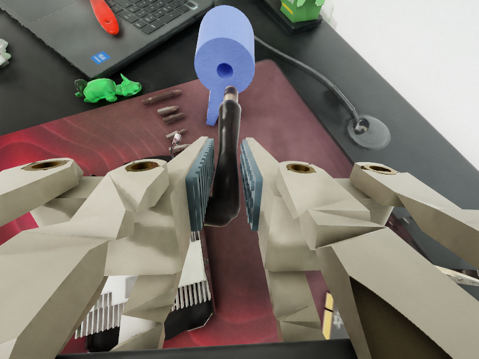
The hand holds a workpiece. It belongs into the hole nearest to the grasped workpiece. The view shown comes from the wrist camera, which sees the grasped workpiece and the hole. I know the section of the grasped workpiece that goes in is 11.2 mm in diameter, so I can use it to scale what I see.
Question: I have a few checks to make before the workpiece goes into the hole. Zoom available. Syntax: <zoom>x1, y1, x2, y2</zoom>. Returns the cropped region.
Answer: <zoom>180, 40, 290, 150</zoom>
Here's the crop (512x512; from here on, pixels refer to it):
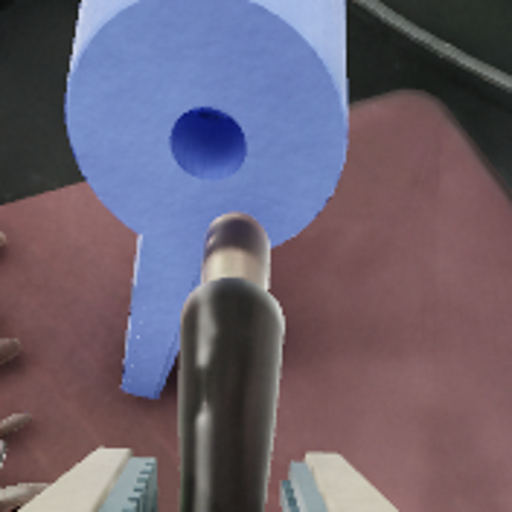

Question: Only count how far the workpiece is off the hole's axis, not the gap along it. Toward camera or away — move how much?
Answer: 2.0 mm away from the camera.

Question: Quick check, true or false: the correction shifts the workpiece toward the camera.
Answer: False

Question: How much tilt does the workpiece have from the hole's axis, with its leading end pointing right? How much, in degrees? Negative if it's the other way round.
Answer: 1

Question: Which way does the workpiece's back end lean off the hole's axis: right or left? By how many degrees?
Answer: 1° left

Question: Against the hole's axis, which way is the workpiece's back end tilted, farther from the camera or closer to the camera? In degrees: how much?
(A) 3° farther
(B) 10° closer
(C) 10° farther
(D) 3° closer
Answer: B

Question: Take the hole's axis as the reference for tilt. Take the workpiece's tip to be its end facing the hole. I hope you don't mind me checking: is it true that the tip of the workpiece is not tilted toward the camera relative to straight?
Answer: Yes
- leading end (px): (237, 238)
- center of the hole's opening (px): (208, 145)
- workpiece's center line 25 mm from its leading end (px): (230, 330)
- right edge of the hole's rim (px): (246, 150)
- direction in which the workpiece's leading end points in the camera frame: [0.01, -0.86, 0.52]
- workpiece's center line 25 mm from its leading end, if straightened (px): (232, 353)
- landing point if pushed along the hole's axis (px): (241, 139)
